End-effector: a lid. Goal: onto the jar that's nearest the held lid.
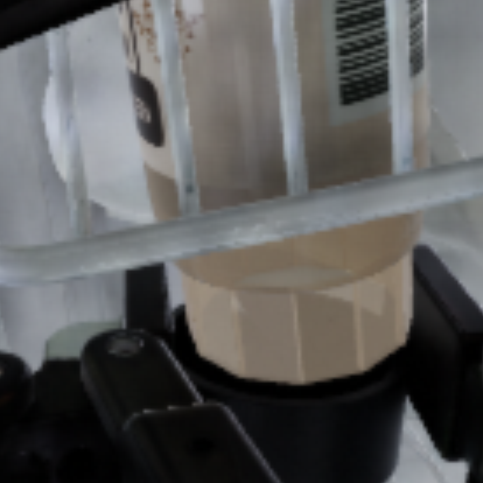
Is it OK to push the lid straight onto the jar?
No. Tilt the lid's back end 7° right and 6° to the far side, pivoting on its leading end. Move the lid 3.3 mm right. Then guide it straight on.
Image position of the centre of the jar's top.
(297, 318)
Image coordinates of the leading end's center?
(280, 339)
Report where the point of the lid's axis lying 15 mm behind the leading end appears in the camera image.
(275, 413)
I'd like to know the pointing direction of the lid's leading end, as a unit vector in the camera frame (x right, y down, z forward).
[0.00, -0.94, -0.33]
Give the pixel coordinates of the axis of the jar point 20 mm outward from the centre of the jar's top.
(305, 412)
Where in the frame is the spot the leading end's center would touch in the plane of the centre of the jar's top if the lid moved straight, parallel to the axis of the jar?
(278, 319)
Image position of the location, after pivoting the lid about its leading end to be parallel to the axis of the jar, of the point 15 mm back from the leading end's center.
(286, 408)
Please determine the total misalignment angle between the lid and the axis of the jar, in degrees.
10
